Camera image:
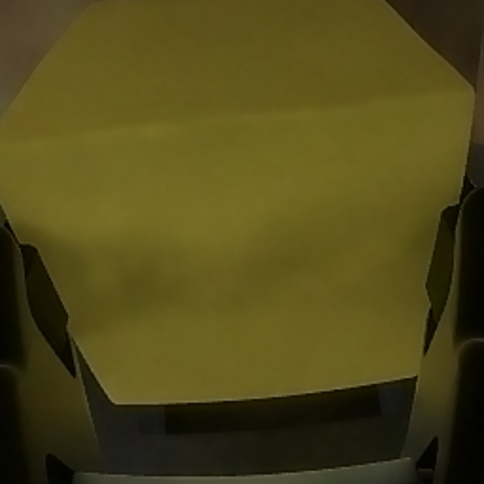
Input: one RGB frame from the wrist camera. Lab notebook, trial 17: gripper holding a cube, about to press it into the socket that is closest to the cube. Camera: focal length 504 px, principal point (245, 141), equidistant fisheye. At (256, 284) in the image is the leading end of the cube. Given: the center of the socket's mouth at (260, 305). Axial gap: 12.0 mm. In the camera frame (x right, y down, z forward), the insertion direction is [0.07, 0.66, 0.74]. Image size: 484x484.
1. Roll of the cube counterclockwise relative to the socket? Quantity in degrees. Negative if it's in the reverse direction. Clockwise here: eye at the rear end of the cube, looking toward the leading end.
0
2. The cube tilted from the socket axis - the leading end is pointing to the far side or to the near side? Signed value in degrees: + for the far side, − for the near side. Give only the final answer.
-16
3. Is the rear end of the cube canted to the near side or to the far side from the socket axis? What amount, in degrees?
16 degrees to the far side
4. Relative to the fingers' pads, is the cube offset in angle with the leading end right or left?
Right
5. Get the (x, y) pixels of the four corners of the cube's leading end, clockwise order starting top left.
(145, 212), (357, 189), (418, 379), (111, 407)
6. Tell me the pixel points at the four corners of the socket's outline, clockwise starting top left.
(144, 212), (359, 191), (406, 410), (136, 434)
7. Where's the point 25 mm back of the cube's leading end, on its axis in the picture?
(243, 199)
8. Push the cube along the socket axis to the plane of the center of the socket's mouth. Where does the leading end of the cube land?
(258, 304)
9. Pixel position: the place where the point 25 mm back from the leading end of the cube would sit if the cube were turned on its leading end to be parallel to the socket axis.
(248, 227)
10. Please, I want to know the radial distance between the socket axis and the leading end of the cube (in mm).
0.5
